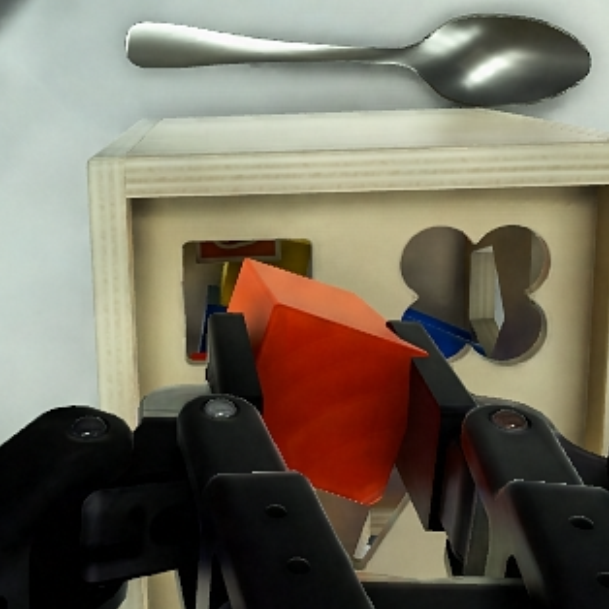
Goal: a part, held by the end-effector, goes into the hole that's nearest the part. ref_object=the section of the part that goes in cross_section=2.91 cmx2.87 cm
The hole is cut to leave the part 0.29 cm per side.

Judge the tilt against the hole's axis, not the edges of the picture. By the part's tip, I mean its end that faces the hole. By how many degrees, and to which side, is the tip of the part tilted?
4.2° to the left

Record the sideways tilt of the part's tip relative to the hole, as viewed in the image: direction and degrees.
Left, 4.2°

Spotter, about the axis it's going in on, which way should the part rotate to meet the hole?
Counterclockwise

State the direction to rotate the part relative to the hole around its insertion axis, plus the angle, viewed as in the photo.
counterclockwise, 19.7°

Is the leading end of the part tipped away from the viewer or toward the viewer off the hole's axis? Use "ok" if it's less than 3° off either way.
away

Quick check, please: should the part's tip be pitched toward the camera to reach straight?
Yes

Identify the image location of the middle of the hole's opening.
(247, 303)

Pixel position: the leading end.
(281, 331)

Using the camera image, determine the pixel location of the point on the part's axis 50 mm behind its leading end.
(317, 389)

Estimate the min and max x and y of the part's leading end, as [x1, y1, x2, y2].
[206, 256, 357, 405]

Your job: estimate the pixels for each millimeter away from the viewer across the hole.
3.6

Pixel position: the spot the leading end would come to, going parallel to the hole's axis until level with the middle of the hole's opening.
(275, 303)
